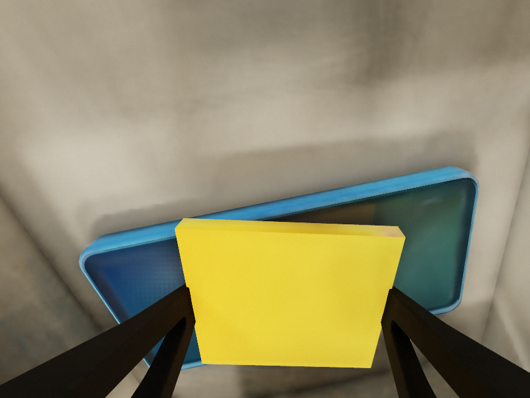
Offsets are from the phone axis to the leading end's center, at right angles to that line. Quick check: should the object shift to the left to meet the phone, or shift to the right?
It should shift to the right.
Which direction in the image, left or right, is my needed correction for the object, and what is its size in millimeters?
Right, 4.6 mm
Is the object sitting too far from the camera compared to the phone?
No
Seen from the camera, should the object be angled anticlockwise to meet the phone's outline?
Yes
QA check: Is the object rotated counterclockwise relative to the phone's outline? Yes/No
No
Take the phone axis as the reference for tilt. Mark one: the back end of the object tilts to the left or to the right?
left
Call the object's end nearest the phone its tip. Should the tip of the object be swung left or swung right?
It should be swung left.
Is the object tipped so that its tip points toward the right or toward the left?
Its tip points toward the right.
